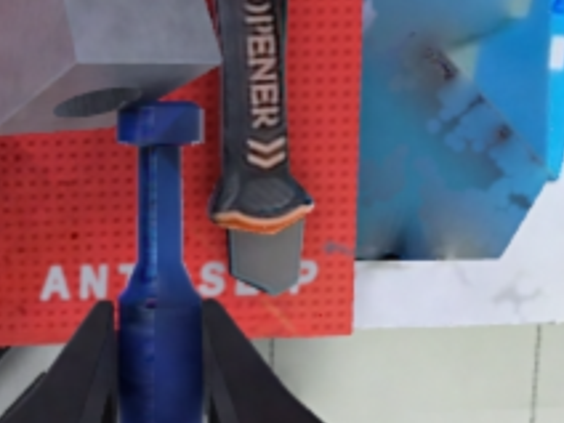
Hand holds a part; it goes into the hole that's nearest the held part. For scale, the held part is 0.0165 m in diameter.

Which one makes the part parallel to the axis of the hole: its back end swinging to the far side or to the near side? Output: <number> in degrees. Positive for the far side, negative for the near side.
-11

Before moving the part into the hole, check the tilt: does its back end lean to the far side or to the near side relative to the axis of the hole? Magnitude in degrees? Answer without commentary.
Far side, 11°

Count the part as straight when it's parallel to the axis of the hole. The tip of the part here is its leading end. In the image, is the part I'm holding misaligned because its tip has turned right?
Yes
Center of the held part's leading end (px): (159, 102)
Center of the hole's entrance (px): (97, 103)
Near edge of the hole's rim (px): (92, 91)
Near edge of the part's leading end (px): (158, 99)
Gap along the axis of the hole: 2.2 mm
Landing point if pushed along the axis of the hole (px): (156, 91)
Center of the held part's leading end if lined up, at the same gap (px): (100, 114)
